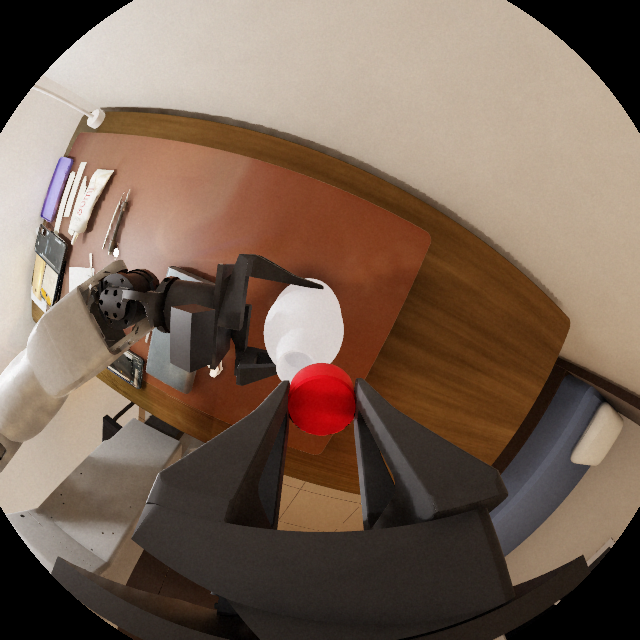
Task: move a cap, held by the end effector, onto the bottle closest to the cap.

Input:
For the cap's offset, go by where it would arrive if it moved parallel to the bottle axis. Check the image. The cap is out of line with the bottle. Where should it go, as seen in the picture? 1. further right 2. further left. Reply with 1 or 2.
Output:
2
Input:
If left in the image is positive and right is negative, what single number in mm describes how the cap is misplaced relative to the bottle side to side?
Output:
-14.3 mm
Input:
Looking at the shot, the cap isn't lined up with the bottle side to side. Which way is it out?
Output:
Right
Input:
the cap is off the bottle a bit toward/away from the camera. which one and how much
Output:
toward, 2.3 mm
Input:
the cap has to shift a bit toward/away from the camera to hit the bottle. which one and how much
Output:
away, 2.3 mm
